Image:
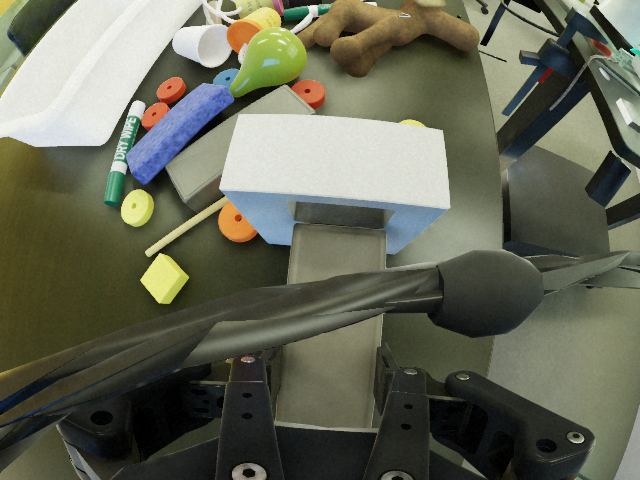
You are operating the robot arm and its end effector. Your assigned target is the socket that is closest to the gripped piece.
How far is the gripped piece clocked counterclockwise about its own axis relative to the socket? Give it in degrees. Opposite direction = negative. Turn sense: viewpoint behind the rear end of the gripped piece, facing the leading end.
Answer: -1

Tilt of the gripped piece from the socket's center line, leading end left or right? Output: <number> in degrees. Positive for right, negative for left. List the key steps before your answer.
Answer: Leading end at [339, 232]
50 mm back along its center line: [331, 328]
If it were straight, that would be at [330, 328]
The difference has a component of 1.0 px right
At about 1.98 px/mm, that's 1.0 / 1.98 = 0.5 mm
Its rear end leans asin(0.5 / 50) = 1° that way, so its leading end points left
Answer: -1

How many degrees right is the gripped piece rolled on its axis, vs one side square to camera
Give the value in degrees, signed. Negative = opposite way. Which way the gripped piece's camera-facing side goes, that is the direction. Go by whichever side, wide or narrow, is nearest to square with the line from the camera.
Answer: 3

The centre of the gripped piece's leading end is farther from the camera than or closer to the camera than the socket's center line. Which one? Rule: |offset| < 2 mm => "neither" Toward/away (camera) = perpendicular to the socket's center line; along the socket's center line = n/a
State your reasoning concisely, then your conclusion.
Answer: Leading end at [339, 232], socket at [339, 216]
Gap along the axis ≈ 4.4 mm
Pushed straight in, it lands at [339, 225]
Its miss has a component of 9.0 px farther from the camera
Scale that way ≈ 0.6 px/mm
Offset = 9.0 / 0.6 = 15.0 mm
Answer: farther

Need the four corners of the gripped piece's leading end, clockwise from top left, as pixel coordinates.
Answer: [293, 221], [386, 229], [376, 242], [298, 235]

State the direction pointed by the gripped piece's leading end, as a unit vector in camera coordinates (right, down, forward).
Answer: [0.09, -0.97, 0.24]

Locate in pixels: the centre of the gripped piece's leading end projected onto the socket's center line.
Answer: [339, 224]
